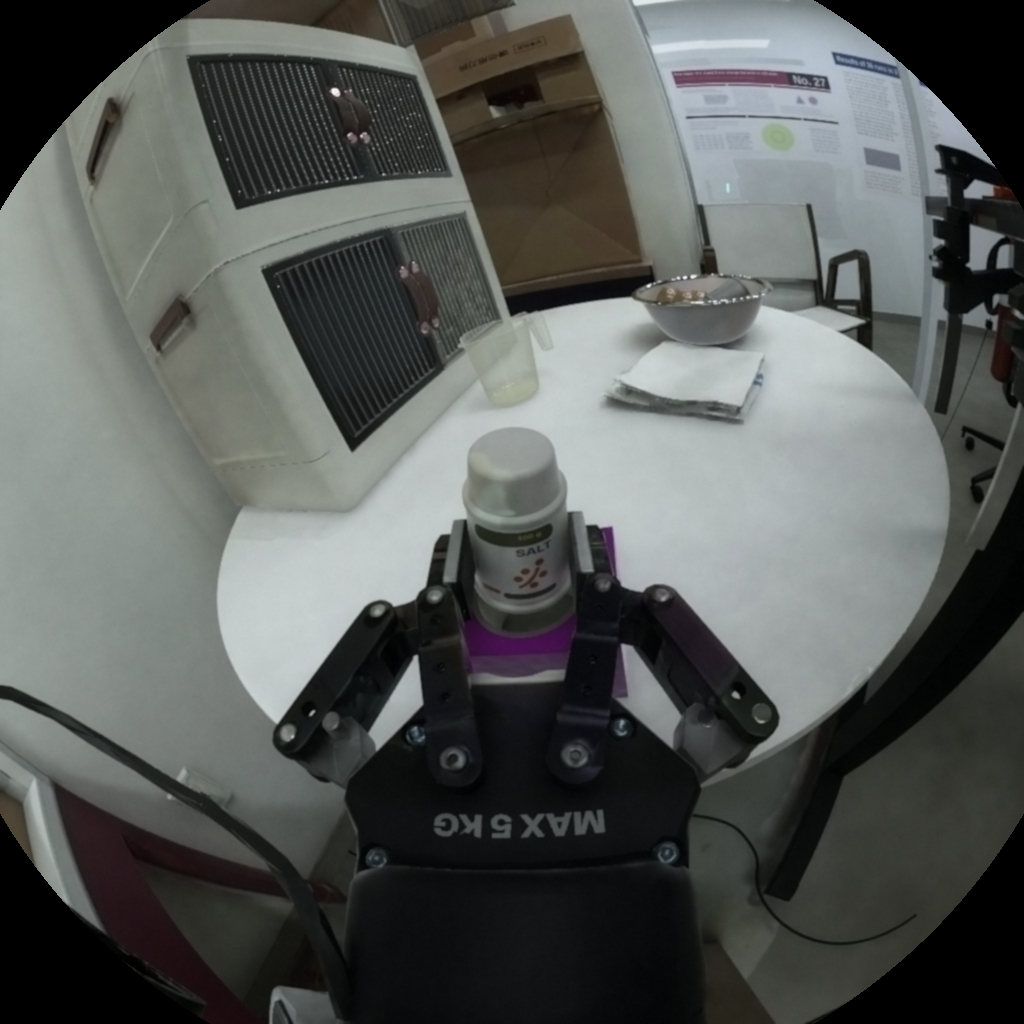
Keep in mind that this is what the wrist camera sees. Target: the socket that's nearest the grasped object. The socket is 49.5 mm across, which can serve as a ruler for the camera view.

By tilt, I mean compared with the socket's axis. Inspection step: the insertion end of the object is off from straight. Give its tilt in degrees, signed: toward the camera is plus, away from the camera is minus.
-7°

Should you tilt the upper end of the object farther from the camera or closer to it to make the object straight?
farther

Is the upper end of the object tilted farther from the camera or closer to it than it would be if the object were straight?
closer

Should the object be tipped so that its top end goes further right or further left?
left

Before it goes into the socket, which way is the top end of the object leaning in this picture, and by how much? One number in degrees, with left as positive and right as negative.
-10°
